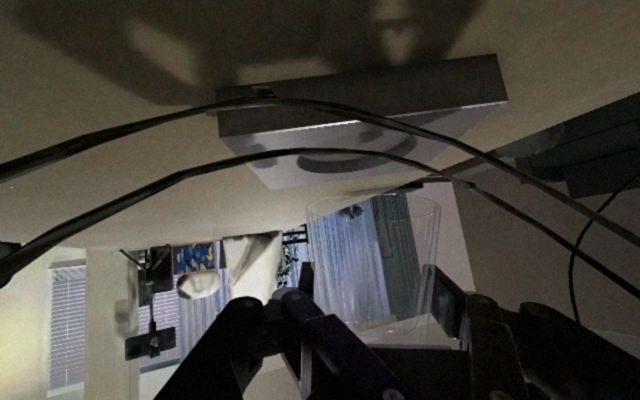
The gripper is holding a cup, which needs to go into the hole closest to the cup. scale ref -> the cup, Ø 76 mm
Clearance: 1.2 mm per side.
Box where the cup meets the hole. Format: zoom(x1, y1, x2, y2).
zoom(200, 0, 560, 360)
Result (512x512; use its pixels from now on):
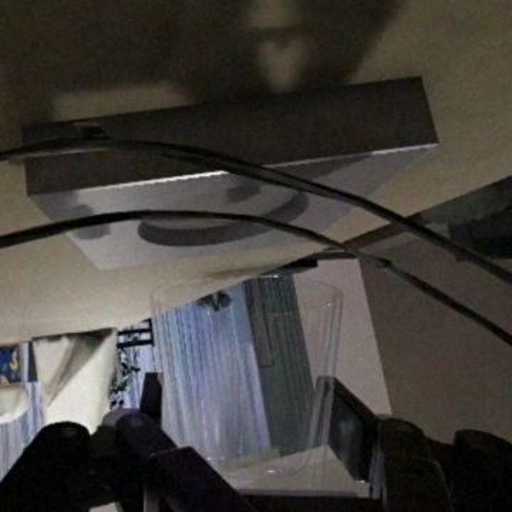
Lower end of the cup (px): (241, 298)
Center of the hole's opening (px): (221, 222)
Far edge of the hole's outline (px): (225, 242)
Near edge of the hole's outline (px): (215, 190)
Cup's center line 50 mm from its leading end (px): (242, 428)
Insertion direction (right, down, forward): [-0.13, -0.98, 0.16]
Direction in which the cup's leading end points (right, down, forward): [0.04, -0.97, 0.24]
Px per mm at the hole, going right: 2.2
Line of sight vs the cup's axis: 77.9°
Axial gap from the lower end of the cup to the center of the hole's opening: 38.2 mm
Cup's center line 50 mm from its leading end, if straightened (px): (262, 425)
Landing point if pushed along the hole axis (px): (227, 210)
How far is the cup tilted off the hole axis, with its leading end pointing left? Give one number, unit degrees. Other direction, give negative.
-8.7
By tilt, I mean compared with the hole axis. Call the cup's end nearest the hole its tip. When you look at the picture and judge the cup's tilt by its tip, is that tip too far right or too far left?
The tip is too far right.
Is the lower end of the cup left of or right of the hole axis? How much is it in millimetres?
Right, 3.3 mm
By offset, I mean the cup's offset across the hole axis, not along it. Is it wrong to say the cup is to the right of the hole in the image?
No
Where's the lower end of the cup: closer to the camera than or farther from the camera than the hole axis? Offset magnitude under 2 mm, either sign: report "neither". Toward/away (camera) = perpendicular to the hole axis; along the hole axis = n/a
Closer
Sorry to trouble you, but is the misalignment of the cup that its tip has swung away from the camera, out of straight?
Yes
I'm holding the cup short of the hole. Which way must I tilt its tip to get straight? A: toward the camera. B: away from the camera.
A
